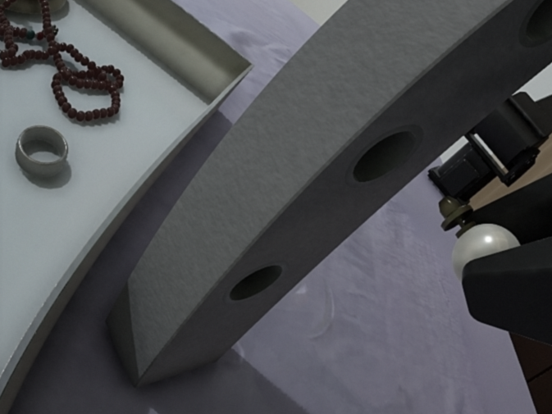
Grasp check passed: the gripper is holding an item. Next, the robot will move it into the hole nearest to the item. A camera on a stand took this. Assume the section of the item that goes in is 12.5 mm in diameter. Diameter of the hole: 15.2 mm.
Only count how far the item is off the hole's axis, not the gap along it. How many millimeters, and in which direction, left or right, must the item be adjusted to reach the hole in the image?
4.1 mm, left

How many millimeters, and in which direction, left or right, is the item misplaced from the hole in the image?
4.1 mm, right

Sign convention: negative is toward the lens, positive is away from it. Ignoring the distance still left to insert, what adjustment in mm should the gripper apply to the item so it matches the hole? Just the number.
2.3

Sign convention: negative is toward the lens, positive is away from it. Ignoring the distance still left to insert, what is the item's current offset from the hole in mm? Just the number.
-2.3
